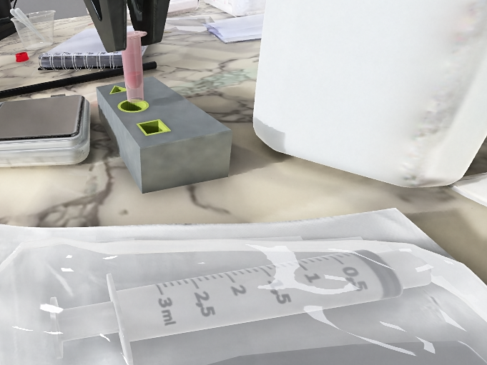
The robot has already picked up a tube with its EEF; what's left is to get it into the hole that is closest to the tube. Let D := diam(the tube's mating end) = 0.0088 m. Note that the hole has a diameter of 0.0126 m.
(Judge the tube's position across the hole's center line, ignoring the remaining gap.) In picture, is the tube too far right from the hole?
Yes
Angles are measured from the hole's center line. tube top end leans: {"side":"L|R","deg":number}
{"side":"L","deg":2}
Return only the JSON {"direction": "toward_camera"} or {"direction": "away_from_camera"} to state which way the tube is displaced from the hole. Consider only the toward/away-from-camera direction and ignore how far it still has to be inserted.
{"direction": "toward_camera"}
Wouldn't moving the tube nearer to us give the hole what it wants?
No
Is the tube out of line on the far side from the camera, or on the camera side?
On the camera side, 3.0 mm.
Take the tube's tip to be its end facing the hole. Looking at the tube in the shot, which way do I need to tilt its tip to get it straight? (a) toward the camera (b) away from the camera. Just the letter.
b
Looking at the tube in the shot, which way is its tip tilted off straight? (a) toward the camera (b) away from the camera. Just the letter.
a
